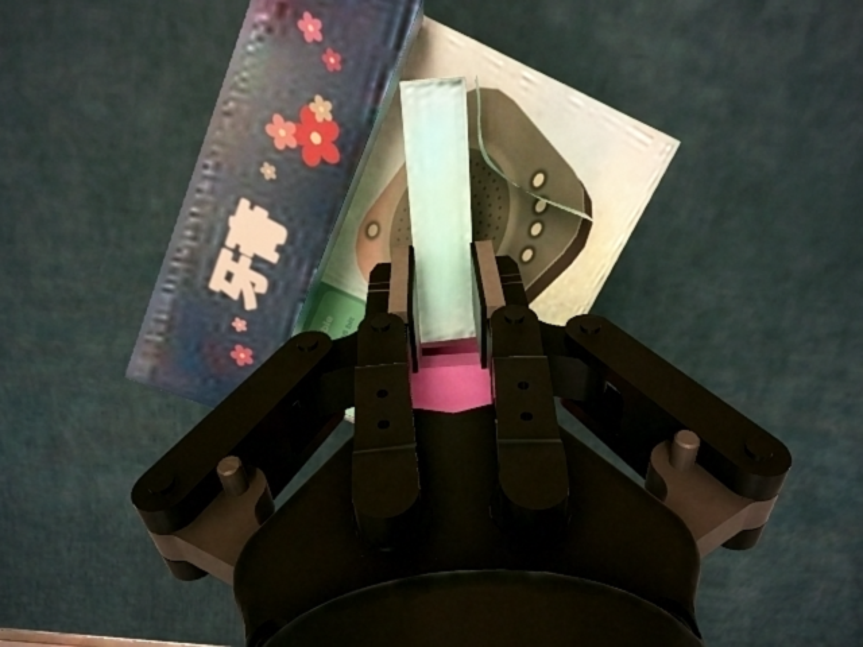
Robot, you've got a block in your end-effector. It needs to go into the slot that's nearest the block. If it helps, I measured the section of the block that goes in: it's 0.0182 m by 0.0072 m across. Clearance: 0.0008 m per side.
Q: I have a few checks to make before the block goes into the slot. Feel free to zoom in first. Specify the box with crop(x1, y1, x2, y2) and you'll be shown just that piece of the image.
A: crop(310, 100, 620, 410)
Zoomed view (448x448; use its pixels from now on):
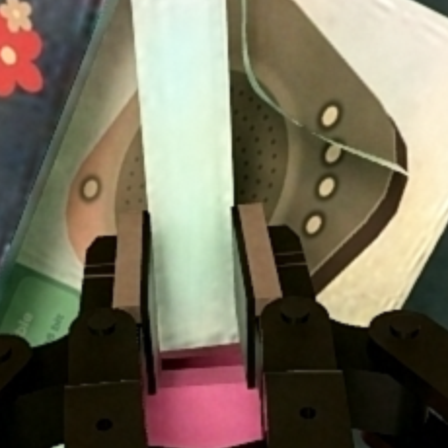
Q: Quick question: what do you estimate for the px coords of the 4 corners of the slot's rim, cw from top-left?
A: x=160, y=359, x=242, y=353, x=245, y=365, x=161, y=370
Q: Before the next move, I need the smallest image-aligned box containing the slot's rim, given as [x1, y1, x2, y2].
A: [160, 353, 245, 370]
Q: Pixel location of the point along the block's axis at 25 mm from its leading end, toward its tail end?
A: x=191, y=237
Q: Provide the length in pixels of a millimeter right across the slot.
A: 4.2
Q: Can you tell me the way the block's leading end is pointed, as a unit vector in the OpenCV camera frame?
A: [0.07, 0.93, 0.37]
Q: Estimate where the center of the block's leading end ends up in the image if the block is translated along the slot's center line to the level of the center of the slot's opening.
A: x=200, y=372
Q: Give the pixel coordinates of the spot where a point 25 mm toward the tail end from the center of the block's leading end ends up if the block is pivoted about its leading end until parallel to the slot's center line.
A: x=191, y=235
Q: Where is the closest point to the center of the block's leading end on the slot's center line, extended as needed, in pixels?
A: x=200, y=334
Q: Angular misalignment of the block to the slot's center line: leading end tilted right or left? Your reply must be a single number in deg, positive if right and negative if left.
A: 0
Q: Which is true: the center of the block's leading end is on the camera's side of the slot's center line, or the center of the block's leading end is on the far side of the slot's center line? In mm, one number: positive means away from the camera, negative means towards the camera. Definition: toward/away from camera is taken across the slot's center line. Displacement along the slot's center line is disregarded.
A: -7.2
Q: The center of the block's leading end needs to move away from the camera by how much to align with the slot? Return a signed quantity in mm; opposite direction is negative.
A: 7.2
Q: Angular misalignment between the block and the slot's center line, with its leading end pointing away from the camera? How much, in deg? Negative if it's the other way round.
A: 6
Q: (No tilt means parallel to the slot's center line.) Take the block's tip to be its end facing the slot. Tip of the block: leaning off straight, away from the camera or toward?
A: Away
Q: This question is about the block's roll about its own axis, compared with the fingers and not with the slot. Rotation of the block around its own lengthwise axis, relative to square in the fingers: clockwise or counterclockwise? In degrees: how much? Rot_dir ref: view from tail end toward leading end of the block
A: 2° counterclockwise
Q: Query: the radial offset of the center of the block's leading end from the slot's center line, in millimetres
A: 7.2
